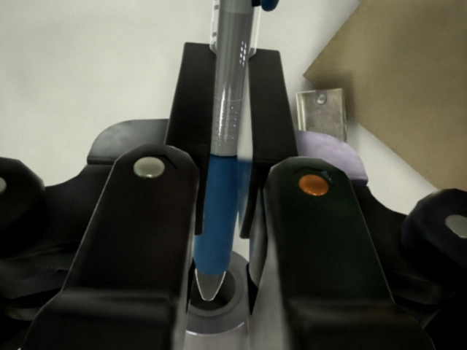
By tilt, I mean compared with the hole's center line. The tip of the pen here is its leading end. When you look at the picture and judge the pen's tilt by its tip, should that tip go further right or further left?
The tip should go further right.
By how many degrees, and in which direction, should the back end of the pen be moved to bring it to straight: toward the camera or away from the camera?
8°, toward the camera
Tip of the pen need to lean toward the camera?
No
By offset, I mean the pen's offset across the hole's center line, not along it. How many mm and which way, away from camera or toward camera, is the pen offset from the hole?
4.0 mm toward the camera.
